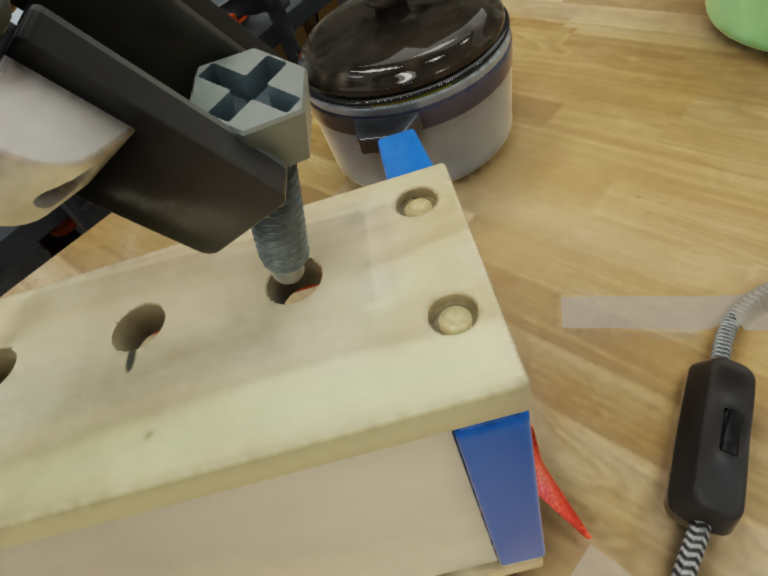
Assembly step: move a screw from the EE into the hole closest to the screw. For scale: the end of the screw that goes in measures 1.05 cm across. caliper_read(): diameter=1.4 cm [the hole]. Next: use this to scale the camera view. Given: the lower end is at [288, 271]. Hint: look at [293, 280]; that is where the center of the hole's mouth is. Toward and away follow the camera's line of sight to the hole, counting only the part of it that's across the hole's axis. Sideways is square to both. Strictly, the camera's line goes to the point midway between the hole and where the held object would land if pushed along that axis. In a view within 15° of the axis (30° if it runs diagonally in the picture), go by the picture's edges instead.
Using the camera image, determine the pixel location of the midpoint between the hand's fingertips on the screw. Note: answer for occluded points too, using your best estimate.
[254, 162]
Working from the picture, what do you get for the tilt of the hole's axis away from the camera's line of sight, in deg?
47
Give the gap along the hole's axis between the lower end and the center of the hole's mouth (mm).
4
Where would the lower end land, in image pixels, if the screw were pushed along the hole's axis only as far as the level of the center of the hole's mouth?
[294, 281]
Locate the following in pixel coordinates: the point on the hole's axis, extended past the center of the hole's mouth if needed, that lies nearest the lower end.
[288, 270]
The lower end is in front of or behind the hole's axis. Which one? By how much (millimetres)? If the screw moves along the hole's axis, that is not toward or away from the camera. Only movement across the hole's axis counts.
1 mm in front
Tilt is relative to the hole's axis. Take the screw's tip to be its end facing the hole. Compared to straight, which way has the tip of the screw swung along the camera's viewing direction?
Away from the camera
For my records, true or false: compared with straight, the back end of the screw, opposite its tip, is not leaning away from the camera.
True
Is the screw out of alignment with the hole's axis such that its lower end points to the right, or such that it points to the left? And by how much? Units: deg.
10° left
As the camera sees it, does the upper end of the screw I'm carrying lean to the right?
Yes
